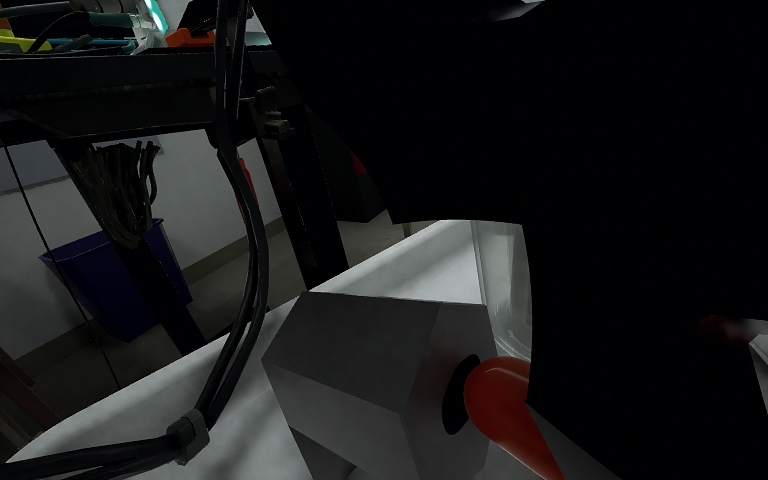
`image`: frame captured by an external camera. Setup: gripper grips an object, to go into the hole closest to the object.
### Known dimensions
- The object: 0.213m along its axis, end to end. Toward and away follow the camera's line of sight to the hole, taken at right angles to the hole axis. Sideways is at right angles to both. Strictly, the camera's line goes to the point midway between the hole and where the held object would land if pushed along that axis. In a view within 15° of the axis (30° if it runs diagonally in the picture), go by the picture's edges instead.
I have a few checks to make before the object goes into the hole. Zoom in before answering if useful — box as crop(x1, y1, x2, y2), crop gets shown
crop(370, 290, 560, 480)
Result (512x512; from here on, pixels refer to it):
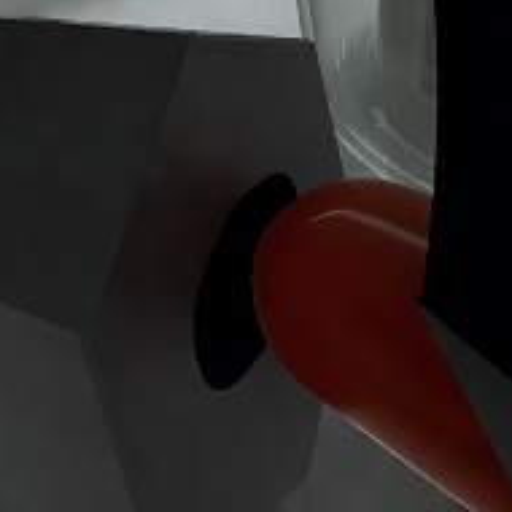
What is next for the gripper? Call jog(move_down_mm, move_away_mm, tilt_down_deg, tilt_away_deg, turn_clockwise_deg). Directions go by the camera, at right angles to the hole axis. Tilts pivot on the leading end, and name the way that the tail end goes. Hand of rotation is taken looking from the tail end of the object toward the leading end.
jog(3.4, -1.6, -15, 10, 0)
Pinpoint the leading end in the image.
(282, 234)
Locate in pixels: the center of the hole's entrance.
(253, 274)
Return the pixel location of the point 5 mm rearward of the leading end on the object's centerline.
(333, 264)
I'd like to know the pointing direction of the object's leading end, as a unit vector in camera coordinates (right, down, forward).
[-0.55, -0.11, 0.83]
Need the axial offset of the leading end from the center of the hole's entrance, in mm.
1.2
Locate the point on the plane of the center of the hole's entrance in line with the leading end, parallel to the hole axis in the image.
(268, 231)
